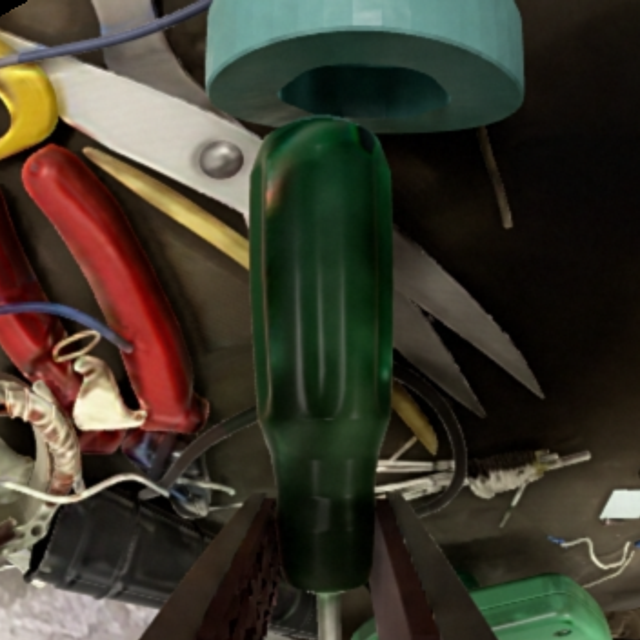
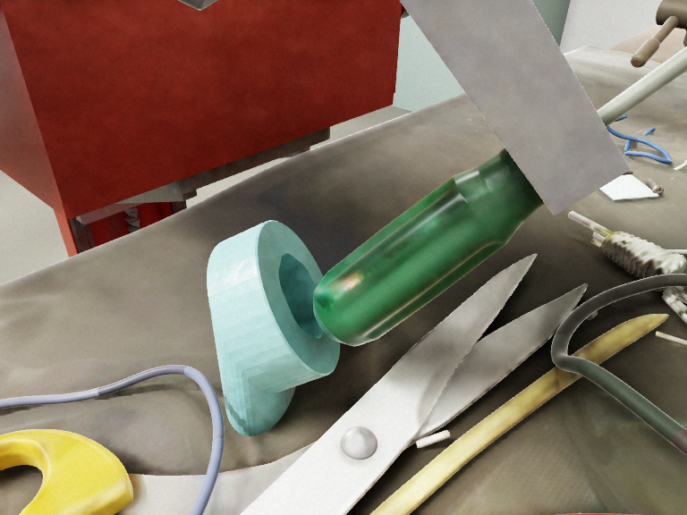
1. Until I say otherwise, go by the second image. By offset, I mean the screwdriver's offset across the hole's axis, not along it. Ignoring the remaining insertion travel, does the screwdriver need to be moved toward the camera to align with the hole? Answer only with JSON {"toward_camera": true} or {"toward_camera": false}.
{"toward_camera": false}

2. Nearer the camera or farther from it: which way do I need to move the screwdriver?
Farther from it.

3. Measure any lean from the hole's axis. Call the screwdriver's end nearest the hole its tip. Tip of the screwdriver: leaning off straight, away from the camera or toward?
Away

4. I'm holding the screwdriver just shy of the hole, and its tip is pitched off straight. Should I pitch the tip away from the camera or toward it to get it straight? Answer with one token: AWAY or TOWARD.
TOWARD

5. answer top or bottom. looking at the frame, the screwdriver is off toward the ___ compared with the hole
bottom

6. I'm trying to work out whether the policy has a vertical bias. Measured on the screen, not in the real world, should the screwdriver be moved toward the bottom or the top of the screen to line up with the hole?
Top

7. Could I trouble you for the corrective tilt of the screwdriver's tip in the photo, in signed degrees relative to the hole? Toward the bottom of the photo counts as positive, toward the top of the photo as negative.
-14°
